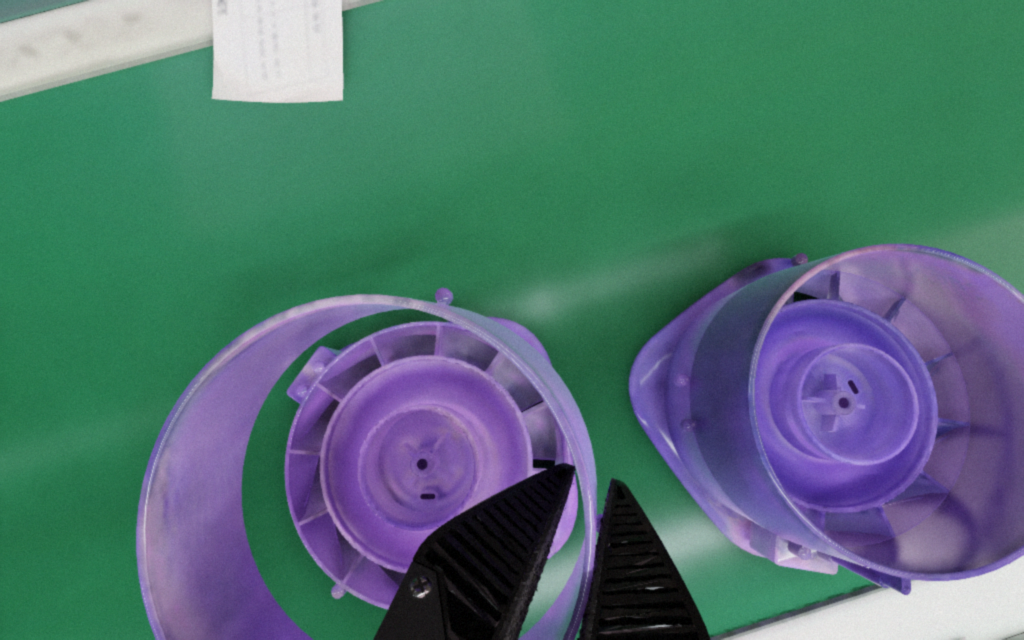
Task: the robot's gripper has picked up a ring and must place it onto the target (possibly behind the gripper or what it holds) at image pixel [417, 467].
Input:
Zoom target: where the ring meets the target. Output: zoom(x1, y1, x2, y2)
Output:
zoom(90, 10, 720, 640)
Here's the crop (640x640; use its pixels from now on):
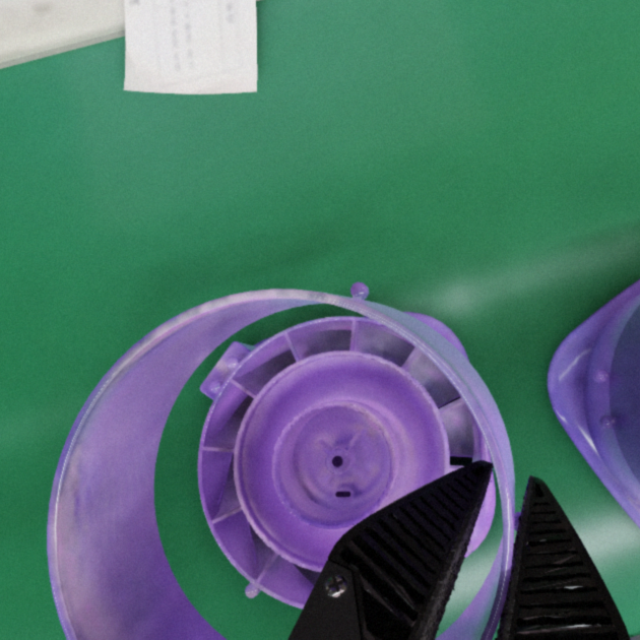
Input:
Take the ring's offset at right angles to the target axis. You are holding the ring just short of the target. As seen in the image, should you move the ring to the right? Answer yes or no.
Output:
No
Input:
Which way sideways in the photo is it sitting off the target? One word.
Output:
right
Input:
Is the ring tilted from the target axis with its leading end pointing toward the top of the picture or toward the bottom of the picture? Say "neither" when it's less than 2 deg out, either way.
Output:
Up
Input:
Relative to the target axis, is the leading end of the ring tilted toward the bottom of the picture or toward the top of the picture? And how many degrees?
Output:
Up, 3 deg
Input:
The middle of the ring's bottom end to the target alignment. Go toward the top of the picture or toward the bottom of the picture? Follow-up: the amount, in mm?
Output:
Up, 1.4 mm
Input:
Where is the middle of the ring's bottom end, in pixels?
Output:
(326, 481)
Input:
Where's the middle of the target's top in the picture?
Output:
(333, 464)
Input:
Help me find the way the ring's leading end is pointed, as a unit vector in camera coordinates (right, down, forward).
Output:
[0.07, 0.10, 0.99]
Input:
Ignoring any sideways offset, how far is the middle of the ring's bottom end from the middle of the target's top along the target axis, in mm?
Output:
Can't tell exactly when looking along the axis: about 20 to 43 mm. A look from the side would help.
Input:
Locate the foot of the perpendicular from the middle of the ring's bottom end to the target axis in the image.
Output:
(314, 477)
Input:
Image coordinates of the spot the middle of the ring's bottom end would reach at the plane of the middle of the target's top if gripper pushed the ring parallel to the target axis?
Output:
(343, 468)
